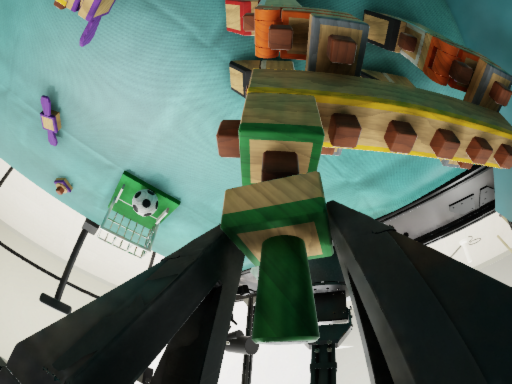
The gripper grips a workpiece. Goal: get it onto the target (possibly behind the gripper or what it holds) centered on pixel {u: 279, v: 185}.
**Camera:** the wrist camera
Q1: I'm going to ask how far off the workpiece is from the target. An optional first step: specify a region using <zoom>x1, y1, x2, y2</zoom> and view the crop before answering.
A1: <zoom>180, 110, 420, 350</zoom>
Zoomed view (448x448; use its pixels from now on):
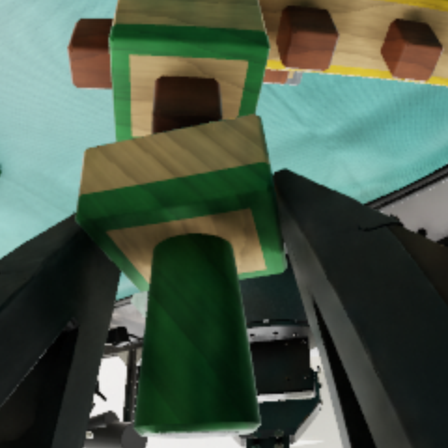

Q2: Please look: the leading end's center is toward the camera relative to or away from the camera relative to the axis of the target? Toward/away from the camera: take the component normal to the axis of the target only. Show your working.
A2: Leading end at [190, 179], target at [185, 140]
Gap along the axis ≈ 6.4 mm
Pushed straight on, it lands at [190, 154]
Its miss has a component of 14.2 px away from the camera
Scale that way ≈ 3.36 px/mm
Offset = 14.2 / 3.36 = 4.2 mm
Final answer: away

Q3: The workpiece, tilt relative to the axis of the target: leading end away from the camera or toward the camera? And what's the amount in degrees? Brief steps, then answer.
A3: If it were straight, the workpiece would be seen about 52° from end-on
It's seen about 55° from end-on
Its back end leans 55 - 52 = 3° away from the camera, so its leading end points toward the camera
Final answer: toward, 3 degrees

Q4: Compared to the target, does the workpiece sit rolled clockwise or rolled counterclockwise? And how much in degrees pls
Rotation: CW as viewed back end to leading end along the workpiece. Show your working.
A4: Across its leading end, its midline runs from [114, 192] to [270, 164]
Matched to the target, that would run from [108, 178] to [269, 179]
So it's rolled about 18° counterclockwise
Final answer: counterclockwise, 18 degrees

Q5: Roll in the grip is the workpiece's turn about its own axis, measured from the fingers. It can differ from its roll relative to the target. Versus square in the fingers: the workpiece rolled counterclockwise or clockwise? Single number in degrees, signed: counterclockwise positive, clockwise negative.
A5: 1

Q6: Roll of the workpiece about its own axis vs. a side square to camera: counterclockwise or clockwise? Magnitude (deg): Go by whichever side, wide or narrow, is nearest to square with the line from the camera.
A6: counterclockwise, 13 degrees

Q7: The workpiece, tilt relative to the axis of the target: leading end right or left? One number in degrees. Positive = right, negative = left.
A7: -2
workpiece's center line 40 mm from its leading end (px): [196, 390]
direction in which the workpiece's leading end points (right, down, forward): [0.02, -0.78, 0.63]
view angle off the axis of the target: 47 degrees
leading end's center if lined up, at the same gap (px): [185, 165]
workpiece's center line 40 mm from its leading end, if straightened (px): [186, 388]
